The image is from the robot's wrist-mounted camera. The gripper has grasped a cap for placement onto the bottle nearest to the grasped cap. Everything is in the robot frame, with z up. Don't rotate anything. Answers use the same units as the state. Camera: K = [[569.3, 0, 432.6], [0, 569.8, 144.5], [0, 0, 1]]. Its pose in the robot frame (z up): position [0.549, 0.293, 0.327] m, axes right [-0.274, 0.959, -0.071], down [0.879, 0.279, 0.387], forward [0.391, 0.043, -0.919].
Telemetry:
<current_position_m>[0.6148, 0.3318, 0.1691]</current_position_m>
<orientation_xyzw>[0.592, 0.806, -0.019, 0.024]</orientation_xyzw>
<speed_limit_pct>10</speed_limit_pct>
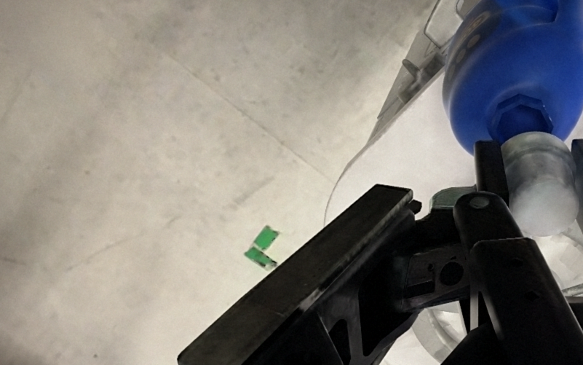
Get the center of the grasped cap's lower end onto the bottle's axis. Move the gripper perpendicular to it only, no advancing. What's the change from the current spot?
[-0.0070, -0.0047, 0.0000]
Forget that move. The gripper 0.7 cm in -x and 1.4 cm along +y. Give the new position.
[0.6078, 0.3458, 0.1691]
